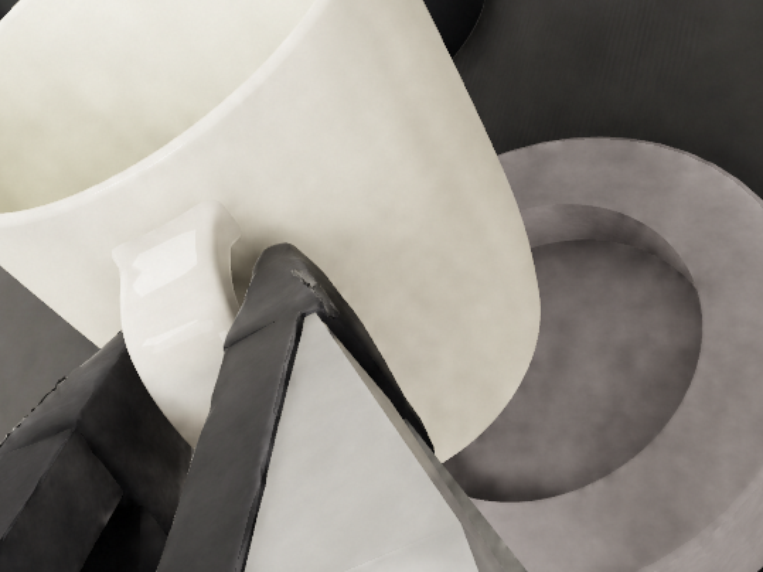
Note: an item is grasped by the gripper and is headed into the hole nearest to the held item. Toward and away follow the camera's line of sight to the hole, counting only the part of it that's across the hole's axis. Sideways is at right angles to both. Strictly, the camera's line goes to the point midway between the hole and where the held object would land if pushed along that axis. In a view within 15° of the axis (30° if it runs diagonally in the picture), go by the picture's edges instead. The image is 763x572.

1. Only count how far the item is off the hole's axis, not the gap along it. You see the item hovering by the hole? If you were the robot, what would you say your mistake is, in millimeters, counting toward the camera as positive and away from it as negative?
+4 mm

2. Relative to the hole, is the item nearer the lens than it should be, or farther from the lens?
Nearer

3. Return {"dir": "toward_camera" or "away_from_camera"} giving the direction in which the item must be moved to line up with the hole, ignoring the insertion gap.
{"dir": "away_from_camera"}

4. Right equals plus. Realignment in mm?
22 mm

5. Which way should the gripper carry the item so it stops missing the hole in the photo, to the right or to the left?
It should carry it to the right.

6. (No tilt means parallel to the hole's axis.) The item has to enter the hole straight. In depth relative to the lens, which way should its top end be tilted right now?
Toward the lens
